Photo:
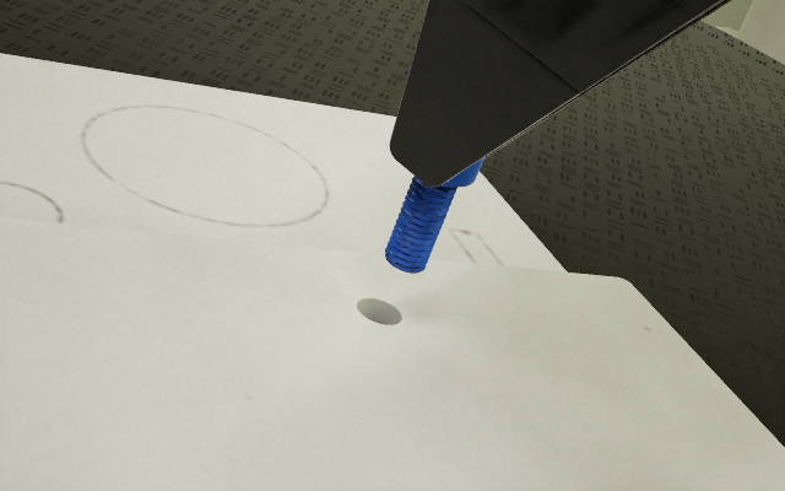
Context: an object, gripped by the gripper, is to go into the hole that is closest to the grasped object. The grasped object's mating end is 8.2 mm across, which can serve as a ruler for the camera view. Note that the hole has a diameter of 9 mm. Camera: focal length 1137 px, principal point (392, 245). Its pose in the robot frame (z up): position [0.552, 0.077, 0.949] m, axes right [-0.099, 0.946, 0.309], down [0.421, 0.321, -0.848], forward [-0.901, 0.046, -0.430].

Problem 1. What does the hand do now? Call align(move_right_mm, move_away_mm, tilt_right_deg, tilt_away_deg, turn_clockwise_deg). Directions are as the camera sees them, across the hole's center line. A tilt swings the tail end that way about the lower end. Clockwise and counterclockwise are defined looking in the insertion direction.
align(-1.1, 1.2, -1, 4, 0)

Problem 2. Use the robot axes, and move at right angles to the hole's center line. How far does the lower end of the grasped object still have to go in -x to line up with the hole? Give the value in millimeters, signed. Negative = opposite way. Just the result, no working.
1.3

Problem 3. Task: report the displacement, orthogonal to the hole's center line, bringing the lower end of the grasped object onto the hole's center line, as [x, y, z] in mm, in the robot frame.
[-1.3, -1.0, 0.0]

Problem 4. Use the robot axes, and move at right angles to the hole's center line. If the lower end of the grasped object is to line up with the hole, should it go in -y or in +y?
-y

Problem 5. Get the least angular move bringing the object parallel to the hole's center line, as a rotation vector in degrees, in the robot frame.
[1, -4, 0]

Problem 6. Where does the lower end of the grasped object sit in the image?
(404, 260)

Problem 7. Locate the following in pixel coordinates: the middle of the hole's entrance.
(379, 310)

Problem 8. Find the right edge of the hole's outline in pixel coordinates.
(401, 318)

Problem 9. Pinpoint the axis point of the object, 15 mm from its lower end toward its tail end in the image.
(431, 193)

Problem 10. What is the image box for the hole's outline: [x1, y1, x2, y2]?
[357, 297, 401, 324]

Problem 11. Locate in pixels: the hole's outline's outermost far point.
(383, 300)

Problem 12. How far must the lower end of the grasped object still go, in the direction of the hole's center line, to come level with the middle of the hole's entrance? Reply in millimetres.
12.6 mm

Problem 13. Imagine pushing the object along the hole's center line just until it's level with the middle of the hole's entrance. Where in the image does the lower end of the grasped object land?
(383, 315)
